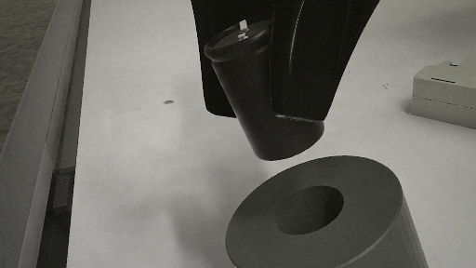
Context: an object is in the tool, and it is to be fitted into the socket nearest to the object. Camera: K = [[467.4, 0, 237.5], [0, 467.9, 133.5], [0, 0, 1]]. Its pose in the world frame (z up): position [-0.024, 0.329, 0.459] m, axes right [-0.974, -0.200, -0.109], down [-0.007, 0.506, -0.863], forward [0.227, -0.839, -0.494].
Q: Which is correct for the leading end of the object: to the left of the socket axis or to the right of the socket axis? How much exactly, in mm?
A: right, 4.1 mm

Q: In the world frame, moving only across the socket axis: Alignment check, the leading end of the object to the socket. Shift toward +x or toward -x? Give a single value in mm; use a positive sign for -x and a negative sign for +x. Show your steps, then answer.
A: Move to the right ≈ -4.1 mm, along [-0.90, -0.32, 0.29]
Move away from the viewer ≈ -2.1 mm, along [0.30, -0.95, -0.10]
x: -4.1 × -0.9 + -2.1 × 0.3 = 3.1 mm
Answer: -3.1

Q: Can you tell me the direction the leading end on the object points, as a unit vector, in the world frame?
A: [-0.30, 0.00, -0.95]

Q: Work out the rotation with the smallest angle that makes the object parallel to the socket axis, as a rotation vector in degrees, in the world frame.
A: [0, 0, 0]

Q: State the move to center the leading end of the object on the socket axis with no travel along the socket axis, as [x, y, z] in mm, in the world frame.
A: [3.0, 3.3, -1.0]

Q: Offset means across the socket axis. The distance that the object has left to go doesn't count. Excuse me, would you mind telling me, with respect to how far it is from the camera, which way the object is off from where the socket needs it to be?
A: Too far from the camera

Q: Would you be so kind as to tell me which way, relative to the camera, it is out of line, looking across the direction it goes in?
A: Away from the camera

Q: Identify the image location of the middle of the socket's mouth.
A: (308, 208)

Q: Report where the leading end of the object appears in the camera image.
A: (289, 140)

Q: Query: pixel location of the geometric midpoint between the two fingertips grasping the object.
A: (257, 120)

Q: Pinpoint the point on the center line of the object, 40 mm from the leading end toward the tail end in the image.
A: (246, 41)

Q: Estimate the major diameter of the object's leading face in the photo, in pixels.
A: 75 px

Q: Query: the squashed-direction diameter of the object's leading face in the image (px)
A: 34 px

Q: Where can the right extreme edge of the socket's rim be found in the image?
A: (342, 194)

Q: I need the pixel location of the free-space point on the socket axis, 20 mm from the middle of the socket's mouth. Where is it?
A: (289, 168)

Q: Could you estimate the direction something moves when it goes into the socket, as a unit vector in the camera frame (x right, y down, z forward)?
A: [0.40, 0.82, 0.40]

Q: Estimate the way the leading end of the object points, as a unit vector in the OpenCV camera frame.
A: [0.40, 0.82, 0.41]

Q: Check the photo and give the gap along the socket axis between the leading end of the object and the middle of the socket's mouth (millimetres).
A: 29.6 mm

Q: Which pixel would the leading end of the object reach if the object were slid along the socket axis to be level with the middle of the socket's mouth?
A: (316, 201)

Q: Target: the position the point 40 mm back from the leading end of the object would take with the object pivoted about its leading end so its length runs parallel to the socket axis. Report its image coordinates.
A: (246, 41)

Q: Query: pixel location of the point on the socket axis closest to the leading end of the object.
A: (280, 147)
